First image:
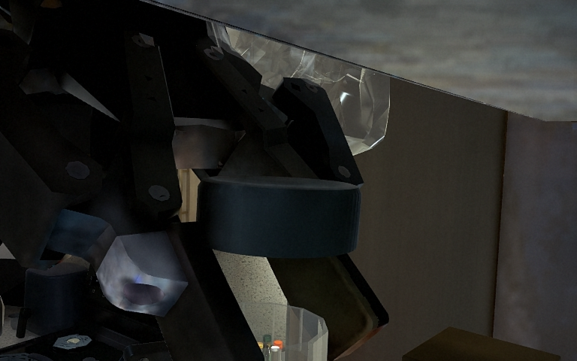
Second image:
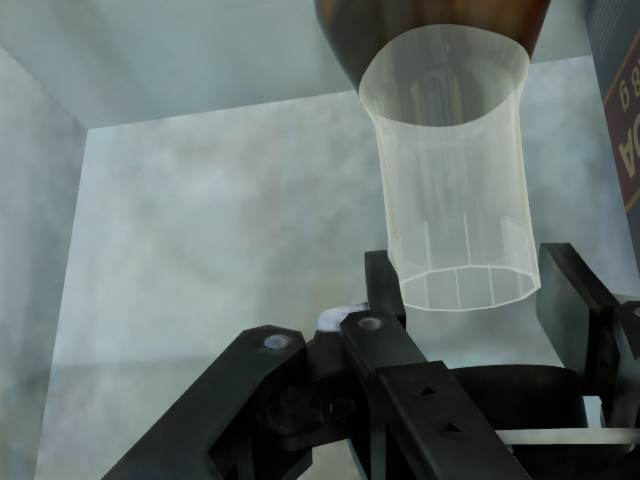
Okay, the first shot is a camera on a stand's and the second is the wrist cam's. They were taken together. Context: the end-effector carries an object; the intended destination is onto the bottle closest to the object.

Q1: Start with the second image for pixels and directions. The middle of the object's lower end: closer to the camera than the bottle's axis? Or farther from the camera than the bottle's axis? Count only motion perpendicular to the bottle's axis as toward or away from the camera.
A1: Farther

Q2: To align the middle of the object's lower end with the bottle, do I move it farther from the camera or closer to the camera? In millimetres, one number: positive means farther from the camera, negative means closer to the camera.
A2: -2.7
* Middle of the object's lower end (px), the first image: (276, 241)
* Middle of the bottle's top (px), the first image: (259, 323)
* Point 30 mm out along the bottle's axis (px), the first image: (263, 207)
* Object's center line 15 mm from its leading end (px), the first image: (279, 182)
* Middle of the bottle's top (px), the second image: (464, 290)
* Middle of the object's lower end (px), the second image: (484, 382)
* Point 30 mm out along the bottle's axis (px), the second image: (476, 419)
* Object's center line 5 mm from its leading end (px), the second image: (487, 404)
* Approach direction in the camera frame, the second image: [-0.01, -0.92, 0.38]
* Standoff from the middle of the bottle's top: 21.4 mm
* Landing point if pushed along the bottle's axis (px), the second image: (475, 293)
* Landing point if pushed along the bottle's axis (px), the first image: (273, 322)
